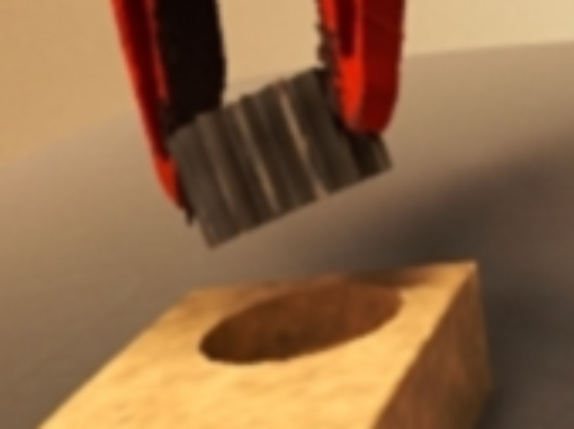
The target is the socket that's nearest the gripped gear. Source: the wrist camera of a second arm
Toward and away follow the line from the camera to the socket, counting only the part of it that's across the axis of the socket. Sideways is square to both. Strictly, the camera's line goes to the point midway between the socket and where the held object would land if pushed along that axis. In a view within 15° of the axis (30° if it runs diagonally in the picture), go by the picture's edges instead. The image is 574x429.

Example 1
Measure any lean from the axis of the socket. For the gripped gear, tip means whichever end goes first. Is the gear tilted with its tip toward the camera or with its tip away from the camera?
It's tilted 11.9° with its tip toward the camera.
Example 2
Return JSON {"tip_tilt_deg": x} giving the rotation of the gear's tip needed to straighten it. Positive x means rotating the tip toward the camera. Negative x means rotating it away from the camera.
{"tip_tilt_deg": -11.9}
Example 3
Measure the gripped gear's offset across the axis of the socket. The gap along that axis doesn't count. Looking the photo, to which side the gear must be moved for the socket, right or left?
Left
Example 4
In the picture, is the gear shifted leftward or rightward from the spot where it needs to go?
It's shifted rightward.
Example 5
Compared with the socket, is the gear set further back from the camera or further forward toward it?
Further back
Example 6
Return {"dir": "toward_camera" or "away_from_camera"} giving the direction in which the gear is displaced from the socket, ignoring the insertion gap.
{"dir": "away_from_camera"}
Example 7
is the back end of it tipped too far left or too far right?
left
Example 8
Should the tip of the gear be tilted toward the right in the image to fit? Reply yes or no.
no
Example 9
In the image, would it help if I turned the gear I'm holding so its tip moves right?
No
